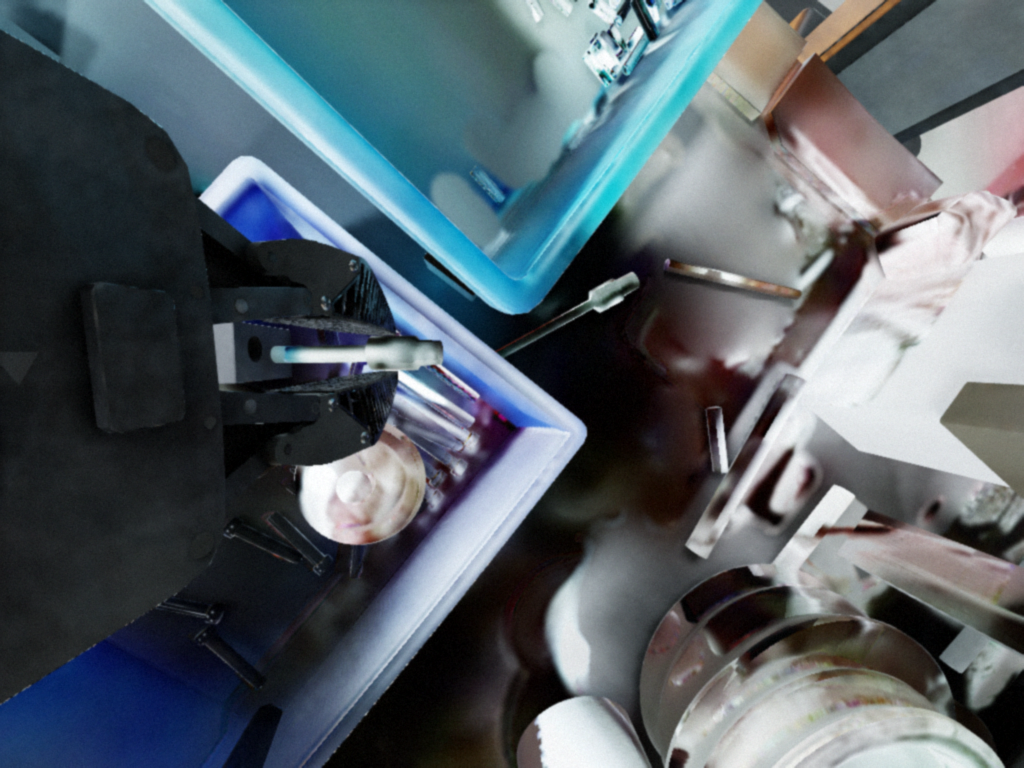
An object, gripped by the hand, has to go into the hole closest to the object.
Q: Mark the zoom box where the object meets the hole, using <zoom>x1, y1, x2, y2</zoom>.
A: <zoom>240, 310, 380, 450</zoom>
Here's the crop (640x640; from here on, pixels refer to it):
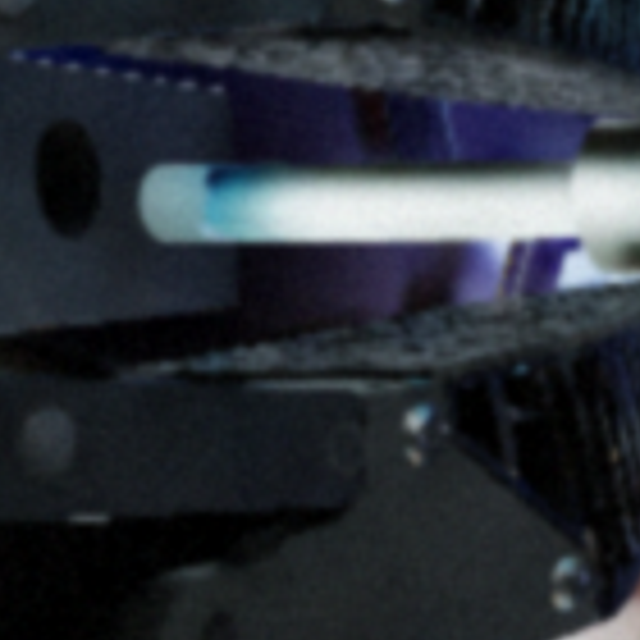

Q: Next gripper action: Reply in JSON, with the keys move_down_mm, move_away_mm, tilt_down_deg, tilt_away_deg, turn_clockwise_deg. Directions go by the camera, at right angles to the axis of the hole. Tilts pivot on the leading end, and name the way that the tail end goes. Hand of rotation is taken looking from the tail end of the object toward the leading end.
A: {"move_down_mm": -2.7, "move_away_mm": -10.7, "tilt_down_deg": 1, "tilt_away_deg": 11, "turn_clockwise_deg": 0}
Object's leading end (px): (166, 204)
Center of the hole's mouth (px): (69, 179)
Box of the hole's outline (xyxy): [34, 118, 101, 239]
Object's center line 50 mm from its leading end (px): (588, 198)
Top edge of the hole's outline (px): (65, 117)
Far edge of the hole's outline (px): (101, 179)
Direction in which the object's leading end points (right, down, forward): [-1.00, 0.01, 0.06]
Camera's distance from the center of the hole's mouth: 22.7 cm
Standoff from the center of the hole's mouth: 4.8 mm
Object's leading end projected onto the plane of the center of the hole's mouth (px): (121, 203)
